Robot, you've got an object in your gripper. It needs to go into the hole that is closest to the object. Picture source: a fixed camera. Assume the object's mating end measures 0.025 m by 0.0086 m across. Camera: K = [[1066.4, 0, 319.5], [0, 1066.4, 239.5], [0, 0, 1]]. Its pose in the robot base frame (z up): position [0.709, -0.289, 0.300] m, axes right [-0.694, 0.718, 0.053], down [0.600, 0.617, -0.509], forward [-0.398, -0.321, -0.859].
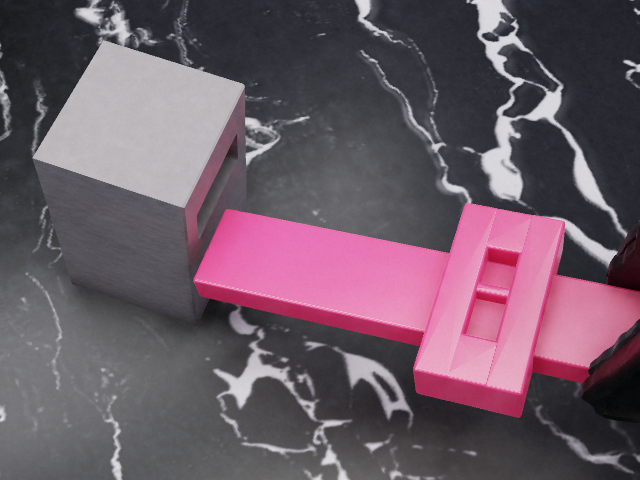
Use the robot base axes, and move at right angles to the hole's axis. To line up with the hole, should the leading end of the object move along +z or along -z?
+z
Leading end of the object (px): (212, 251)
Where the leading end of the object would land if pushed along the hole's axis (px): (196, 246)

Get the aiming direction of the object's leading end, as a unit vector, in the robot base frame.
[0.42, -0.88, -0.20]
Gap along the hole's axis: 4.8 mm

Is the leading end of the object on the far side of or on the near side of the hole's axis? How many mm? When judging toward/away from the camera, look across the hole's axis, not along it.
1.8 mm to the near side
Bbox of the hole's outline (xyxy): [196, 132, 237, 240]
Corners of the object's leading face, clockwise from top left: (225, 207), (231, 224), (198, 297), (191, 280)
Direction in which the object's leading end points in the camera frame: [-0.94, -0.19, 0.28]

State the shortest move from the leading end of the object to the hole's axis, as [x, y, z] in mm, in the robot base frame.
[-14.9, -6.9, 7.2]

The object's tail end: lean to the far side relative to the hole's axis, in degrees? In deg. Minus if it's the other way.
-9.5

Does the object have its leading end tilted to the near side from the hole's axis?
No
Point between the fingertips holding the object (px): (590, 313)
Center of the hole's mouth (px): (218, 186)

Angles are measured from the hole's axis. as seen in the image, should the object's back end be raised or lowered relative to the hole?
it should be lowered.

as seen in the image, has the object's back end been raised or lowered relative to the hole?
it's been raised.
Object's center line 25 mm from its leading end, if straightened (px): (296, 280)
